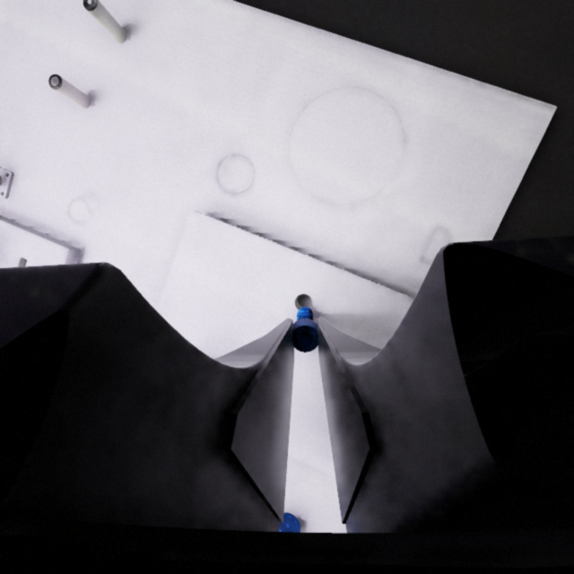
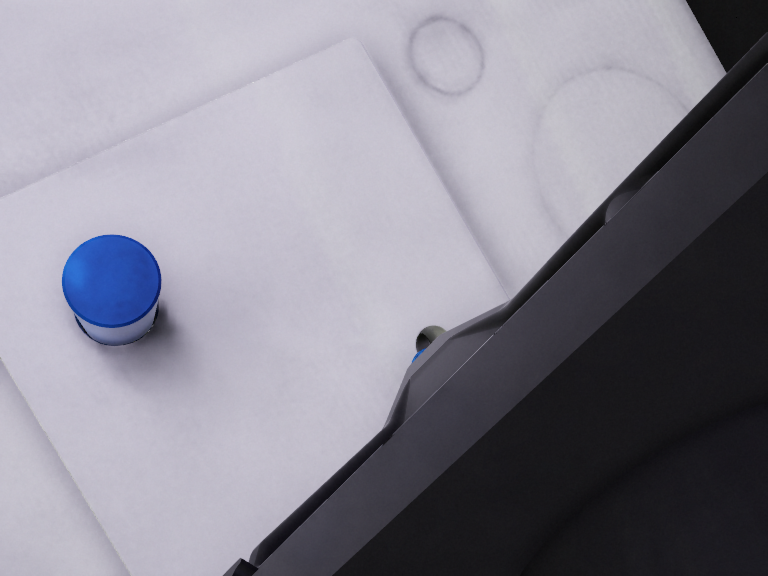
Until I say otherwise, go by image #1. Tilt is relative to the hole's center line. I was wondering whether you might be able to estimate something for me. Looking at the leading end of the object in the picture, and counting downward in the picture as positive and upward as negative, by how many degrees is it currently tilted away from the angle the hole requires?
-12°
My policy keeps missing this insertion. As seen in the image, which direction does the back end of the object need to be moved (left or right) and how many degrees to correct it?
Left, 3 degrees
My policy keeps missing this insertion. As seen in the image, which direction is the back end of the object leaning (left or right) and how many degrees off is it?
Right, 3 degrees
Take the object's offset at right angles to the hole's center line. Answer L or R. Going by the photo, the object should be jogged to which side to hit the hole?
L
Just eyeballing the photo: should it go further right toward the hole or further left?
It should go further left.
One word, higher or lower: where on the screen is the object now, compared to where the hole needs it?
lower
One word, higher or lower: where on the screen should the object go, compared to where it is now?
higher
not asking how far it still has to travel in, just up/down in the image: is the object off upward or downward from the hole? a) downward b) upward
a
